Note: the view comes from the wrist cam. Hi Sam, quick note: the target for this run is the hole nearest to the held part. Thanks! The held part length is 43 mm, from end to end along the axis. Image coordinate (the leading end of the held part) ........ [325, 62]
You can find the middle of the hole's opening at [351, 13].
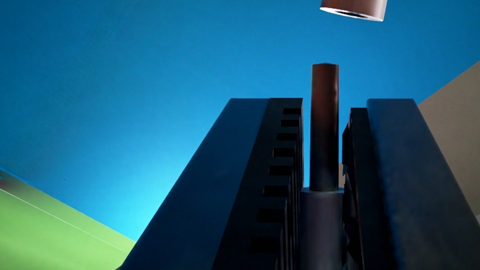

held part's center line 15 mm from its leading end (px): [324, 191]
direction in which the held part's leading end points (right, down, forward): [0.01, -1.00, -0.02]
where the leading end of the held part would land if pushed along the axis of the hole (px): [335, 19]
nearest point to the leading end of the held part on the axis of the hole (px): [339, 62]
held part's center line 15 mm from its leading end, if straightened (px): [295, 186]

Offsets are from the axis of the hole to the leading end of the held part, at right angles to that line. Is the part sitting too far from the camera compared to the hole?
Yes

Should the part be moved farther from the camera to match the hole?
No

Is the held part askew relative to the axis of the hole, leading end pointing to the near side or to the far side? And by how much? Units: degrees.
4° to the far side

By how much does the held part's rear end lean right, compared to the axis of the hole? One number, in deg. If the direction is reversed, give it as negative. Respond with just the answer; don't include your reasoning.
13

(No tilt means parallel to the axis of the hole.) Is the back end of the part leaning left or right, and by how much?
Right, 13°
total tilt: 14°
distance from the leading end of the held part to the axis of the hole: 9.3 mm
